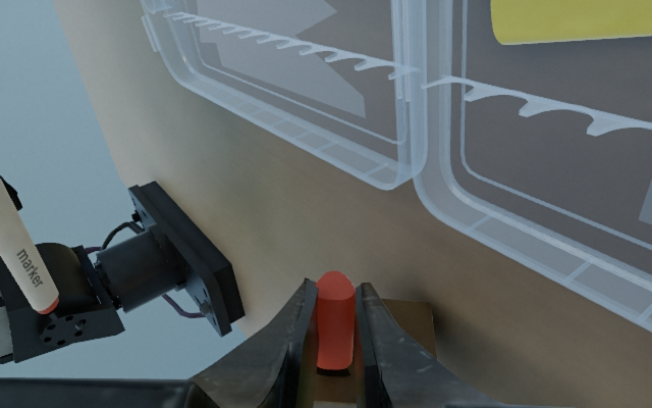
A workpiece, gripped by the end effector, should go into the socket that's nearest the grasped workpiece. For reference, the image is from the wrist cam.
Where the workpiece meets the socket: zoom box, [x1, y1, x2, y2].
[250, 218, 440, 408]
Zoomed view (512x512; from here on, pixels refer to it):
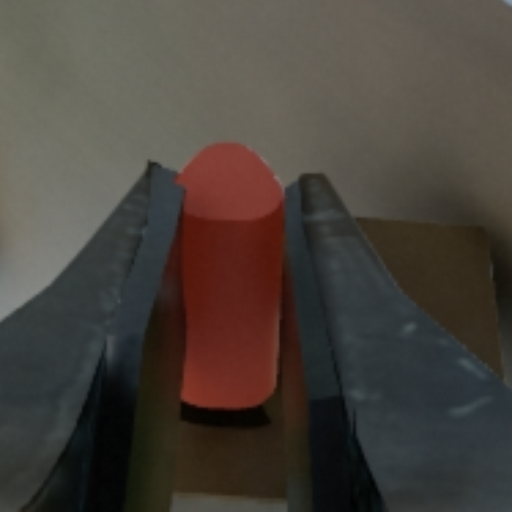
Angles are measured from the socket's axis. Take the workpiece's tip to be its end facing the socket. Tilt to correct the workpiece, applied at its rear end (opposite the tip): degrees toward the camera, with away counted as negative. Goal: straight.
10°
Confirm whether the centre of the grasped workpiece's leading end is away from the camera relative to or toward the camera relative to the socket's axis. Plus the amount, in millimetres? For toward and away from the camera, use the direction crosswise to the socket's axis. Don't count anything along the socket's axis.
Toward, 3.3 mm
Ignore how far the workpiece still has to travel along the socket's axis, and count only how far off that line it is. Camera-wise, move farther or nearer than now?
Farther
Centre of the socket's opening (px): [224, 365]
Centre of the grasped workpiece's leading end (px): [223, 368]
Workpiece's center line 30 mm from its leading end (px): [226, 197]
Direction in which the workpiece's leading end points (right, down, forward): [0.00, 0.79, 0.61]
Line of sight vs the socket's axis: 25 degrees
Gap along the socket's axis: 6.3 mm
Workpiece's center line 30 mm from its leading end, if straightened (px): [251, 244]
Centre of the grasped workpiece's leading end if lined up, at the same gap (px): [229, 342]
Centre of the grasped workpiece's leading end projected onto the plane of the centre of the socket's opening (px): [218, 389]
